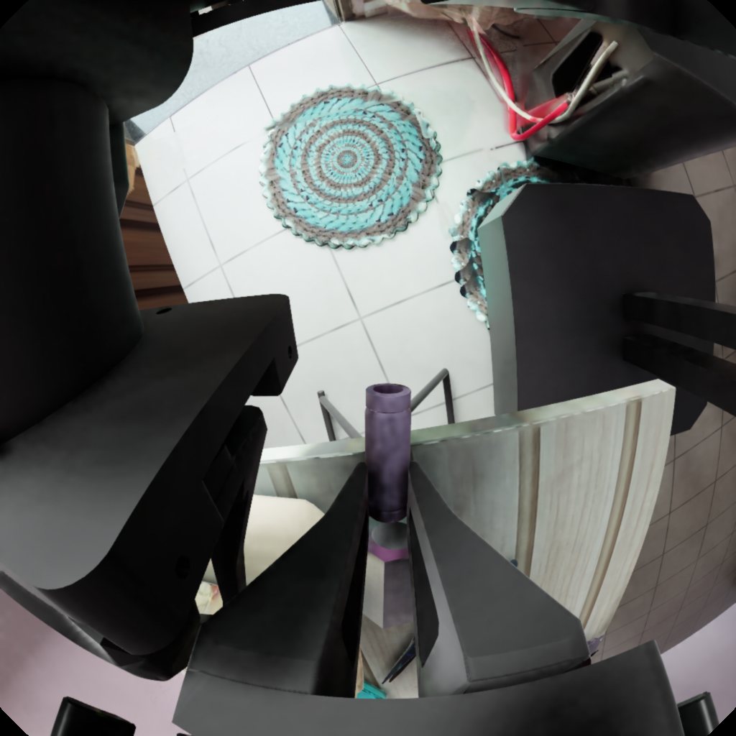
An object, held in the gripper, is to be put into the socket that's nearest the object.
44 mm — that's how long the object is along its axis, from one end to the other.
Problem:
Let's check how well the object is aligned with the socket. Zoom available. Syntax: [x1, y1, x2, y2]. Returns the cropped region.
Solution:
[260, 360, 500, 600]
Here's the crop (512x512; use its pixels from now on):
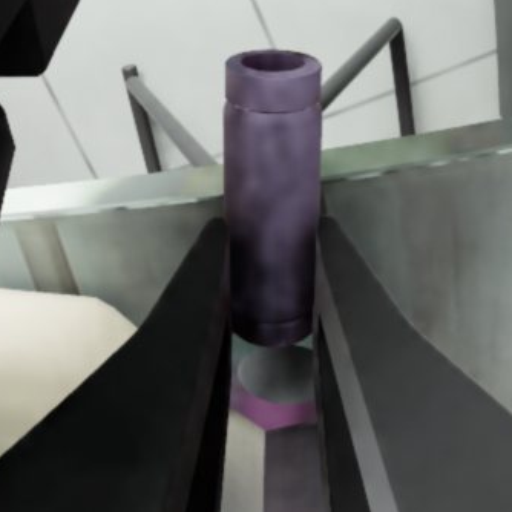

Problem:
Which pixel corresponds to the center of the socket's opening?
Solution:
[285, 371]

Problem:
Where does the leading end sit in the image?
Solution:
[272, 323]

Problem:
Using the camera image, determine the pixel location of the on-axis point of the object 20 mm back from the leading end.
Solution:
[273, 217]

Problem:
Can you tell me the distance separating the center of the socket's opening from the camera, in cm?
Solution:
12.0 cm

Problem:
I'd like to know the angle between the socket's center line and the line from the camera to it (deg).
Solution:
47°

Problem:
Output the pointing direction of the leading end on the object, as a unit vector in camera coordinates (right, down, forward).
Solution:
[0.02, 0.97, 0.25]

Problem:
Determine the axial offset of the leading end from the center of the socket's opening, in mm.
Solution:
6.1 mm

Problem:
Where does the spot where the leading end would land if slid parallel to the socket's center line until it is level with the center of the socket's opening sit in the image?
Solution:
[271, 351]

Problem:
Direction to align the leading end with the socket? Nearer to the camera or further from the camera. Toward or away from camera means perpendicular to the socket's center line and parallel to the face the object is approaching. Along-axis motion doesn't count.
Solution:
nearer

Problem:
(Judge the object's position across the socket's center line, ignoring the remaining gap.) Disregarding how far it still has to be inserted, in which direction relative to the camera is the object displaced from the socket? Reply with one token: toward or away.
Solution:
away

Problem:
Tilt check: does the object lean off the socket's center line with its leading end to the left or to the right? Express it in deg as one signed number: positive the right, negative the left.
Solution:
0

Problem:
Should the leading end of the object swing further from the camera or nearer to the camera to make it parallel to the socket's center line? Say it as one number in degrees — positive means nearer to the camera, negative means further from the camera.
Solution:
-1
